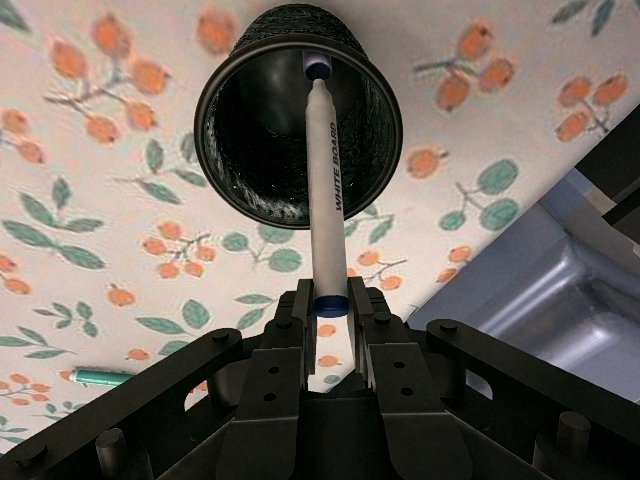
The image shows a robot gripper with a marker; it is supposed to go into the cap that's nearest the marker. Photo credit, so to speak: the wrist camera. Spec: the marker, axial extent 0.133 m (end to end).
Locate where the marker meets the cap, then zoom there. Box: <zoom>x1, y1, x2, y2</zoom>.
<zoom>270, 40, 370, 140</zoom>
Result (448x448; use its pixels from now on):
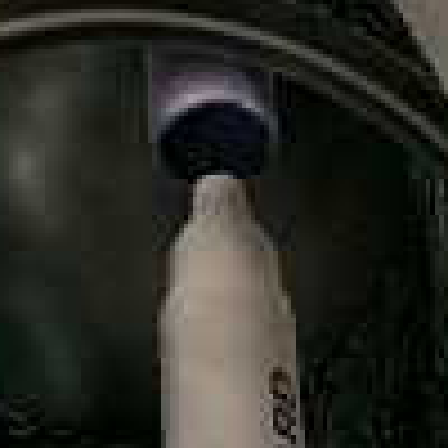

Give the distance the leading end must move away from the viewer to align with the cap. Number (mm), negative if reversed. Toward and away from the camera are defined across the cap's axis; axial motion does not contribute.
1.8

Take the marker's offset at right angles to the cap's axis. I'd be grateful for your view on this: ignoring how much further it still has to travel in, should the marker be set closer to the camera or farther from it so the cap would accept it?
farther

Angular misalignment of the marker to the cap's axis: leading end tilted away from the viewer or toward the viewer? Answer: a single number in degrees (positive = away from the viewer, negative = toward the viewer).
9

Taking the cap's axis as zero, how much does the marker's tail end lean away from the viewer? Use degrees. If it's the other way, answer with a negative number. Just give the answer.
-9
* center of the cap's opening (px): (214, 148)
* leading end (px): (216, 160)
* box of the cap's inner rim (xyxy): [160, 106, 268, 186]
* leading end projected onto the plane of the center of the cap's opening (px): (215, 137)
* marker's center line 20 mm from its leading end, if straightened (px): (226, 298)
